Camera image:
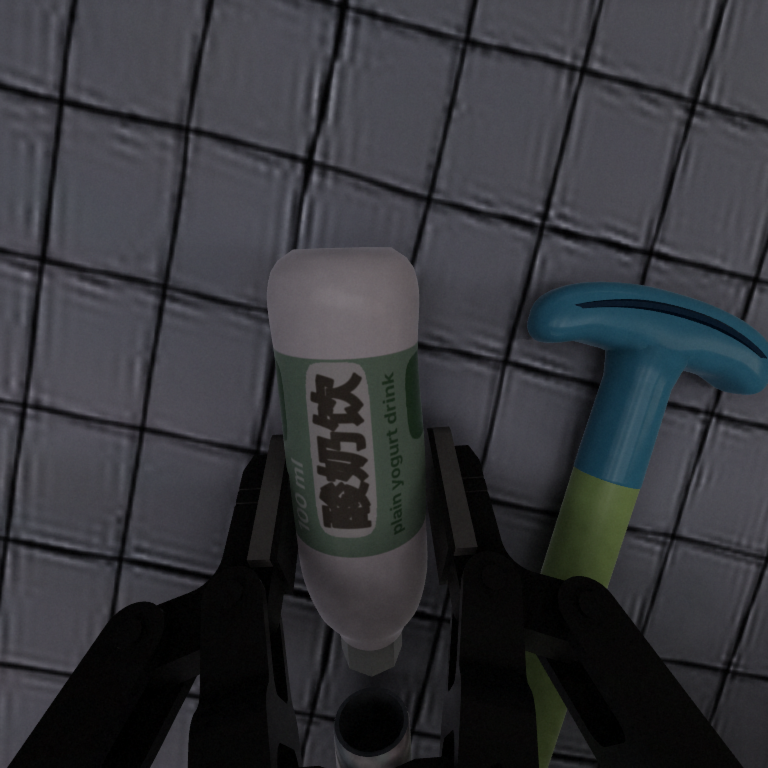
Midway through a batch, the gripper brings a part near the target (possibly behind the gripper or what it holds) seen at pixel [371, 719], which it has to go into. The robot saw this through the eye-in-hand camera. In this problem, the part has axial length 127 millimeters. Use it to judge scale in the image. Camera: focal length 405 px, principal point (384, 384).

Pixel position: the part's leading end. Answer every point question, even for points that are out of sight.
(372, 646)
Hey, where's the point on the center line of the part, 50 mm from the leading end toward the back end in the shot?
(363, 521)
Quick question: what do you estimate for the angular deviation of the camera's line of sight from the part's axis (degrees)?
39 deg
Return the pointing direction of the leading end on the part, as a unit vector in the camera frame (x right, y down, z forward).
[0.04, 0.95, 0.32]
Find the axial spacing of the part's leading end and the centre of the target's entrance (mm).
22.3 mm
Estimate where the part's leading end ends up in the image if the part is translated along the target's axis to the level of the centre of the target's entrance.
(377, 706)
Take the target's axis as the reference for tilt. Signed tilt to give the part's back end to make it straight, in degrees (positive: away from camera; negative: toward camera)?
+12°
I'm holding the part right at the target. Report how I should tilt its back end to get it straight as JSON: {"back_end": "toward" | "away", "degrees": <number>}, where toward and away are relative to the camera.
{"back_end": "away", "degrees": 12}
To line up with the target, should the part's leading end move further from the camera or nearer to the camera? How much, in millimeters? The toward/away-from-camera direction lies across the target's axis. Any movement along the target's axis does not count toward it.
Nearer, 4.3 mm
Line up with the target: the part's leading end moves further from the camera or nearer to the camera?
Nearer
